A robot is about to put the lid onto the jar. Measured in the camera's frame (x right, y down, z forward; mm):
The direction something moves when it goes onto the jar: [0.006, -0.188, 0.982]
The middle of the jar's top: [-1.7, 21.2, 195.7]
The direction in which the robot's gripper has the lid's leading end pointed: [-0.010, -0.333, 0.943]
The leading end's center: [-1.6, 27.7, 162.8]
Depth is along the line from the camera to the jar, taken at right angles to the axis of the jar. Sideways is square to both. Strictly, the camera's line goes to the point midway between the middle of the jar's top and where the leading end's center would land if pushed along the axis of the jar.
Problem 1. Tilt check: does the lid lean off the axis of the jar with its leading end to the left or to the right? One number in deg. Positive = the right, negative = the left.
-1
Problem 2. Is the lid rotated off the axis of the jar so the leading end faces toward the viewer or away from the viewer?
toward
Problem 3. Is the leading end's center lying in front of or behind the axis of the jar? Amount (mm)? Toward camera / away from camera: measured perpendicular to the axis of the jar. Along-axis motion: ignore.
0 mm
